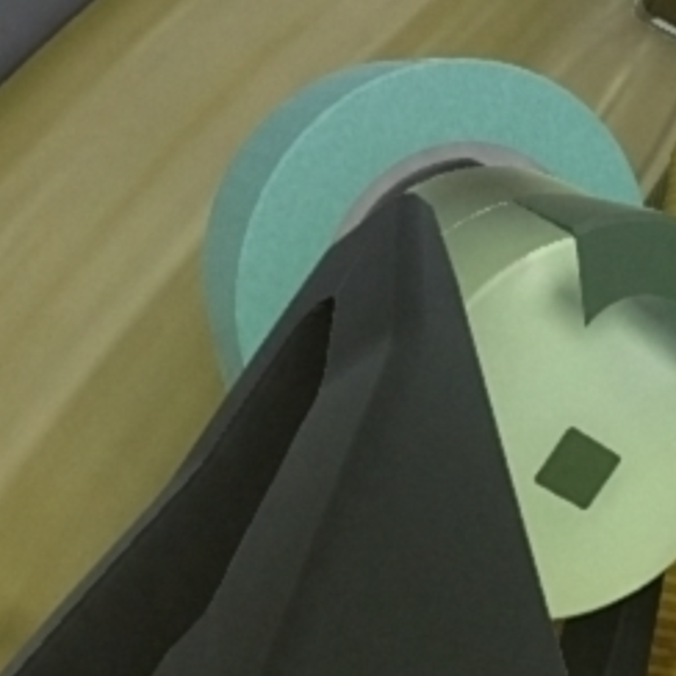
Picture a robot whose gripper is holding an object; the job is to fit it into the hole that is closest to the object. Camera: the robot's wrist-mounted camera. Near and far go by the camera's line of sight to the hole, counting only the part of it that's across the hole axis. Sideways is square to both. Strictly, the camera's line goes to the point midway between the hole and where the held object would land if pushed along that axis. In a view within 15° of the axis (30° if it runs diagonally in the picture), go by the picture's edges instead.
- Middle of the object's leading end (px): (484, 354)
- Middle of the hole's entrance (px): (464, 292)
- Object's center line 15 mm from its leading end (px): (536, 394)
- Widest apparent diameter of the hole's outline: 268 px
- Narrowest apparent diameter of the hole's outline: 233 px
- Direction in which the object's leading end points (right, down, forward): [-0.45, -0.33, 0.83]
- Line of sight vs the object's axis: 31°
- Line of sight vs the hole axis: 29°
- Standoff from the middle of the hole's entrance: 55.6 mm
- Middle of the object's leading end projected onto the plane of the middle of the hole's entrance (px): (346, 272)
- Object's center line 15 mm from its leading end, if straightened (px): (542, 388)

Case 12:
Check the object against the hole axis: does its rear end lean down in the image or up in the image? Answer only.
Down

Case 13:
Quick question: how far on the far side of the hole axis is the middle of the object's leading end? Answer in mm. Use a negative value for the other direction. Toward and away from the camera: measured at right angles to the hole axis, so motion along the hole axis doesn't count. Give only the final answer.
-23.8

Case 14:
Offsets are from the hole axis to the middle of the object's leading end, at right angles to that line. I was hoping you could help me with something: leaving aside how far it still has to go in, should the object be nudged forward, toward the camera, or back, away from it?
back

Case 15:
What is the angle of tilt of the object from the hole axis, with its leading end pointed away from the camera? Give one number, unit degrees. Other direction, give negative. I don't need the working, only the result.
1
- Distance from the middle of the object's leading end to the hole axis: 24.9 mm
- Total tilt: 4°
